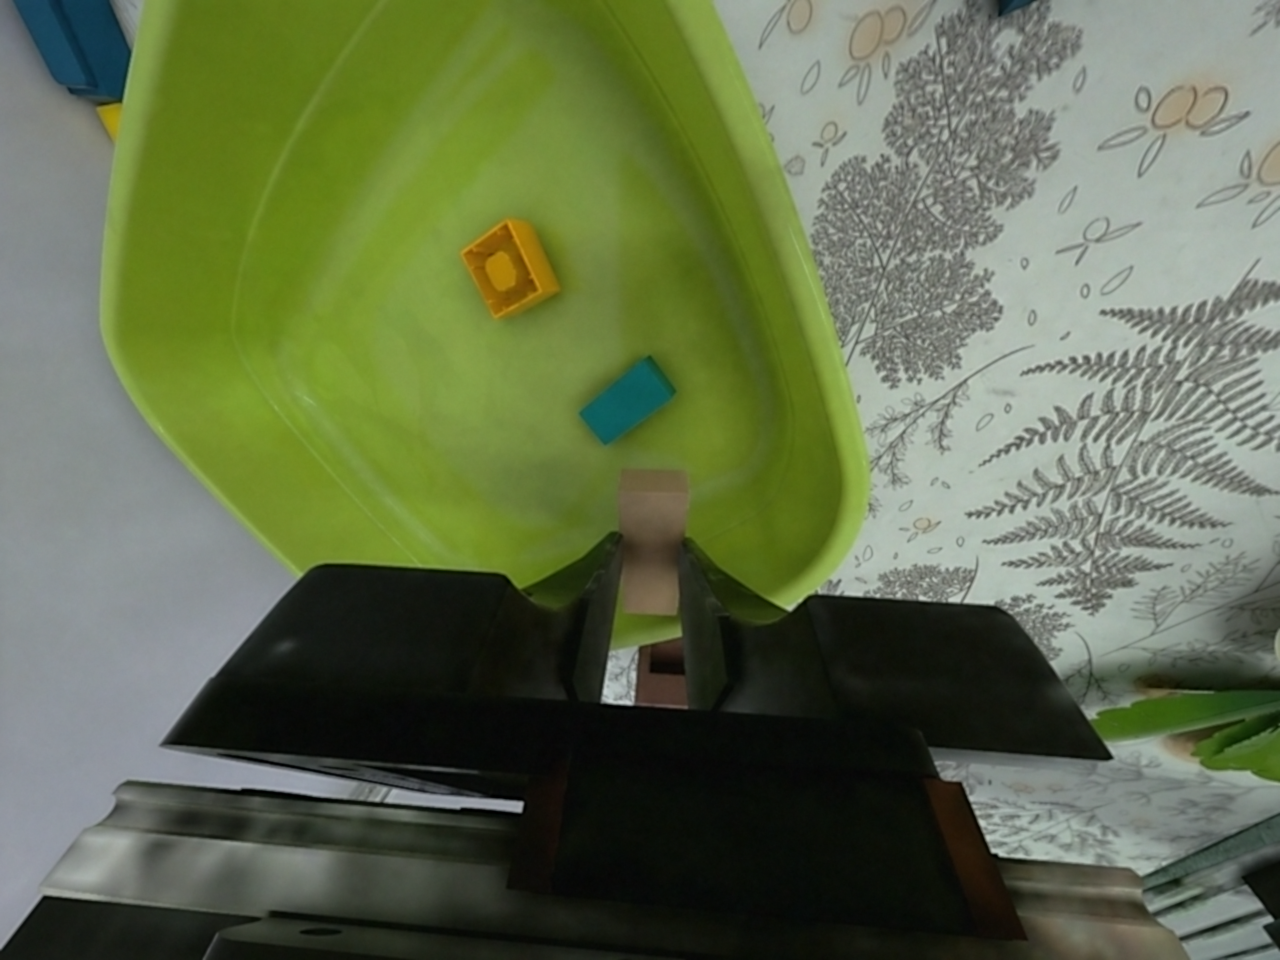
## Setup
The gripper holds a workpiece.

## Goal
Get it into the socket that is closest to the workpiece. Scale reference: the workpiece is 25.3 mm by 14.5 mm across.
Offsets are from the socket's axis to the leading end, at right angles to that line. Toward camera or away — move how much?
2.0 mm toward the camera.
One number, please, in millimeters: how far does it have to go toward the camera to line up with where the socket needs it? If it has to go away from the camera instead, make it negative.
+2.0 mm
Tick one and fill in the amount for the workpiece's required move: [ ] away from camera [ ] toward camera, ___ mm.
Toward camera, 2.0 mm
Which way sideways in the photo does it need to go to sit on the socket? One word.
right
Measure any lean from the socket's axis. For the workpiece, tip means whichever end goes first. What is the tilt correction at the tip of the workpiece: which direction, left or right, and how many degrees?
Right, 1.9°
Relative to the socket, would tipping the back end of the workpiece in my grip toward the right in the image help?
No
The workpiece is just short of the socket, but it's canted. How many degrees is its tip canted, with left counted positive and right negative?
+1.9°
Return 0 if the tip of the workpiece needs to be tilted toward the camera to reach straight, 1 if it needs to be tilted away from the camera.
1
